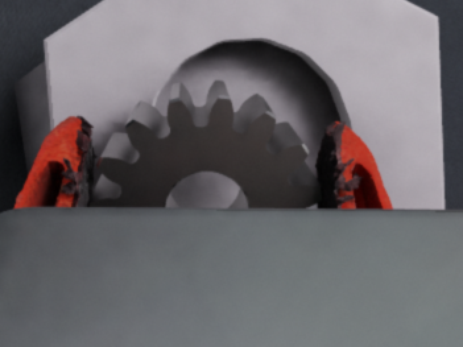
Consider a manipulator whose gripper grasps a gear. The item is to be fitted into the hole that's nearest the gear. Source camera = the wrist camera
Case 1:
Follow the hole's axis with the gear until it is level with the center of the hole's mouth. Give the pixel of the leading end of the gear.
x=204, y=176

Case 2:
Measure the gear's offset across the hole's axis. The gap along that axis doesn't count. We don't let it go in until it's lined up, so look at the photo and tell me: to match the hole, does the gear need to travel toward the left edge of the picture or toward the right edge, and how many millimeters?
Toward the right edge, 10 mm

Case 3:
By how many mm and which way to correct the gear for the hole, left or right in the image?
10 mm right

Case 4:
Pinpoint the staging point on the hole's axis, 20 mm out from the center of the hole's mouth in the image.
x=254, y=151

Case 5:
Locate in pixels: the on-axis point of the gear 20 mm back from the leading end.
x=206, y=205

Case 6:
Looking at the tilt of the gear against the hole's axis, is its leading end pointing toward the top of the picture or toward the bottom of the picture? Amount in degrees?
up, 6°

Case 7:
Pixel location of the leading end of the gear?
x=204, y=180

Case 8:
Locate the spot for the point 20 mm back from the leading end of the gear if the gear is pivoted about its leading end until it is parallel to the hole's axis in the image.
x=204, y=195

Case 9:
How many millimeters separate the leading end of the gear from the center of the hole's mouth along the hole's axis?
Can't tell exactly from nearly end-on: roughly 0 to 11 mm. A side view would help.

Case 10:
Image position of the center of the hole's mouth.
x=249, y=142

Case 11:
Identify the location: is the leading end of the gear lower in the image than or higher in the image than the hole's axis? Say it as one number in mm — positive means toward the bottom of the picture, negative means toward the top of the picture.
7

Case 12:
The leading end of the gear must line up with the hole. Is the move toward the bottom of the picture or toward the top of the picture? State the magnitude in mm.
up, 7 mm

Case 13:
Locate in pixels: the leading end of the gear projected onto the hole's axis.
x=250, y=145

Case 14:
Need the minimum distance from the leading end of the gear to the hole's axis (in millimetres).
12 mm
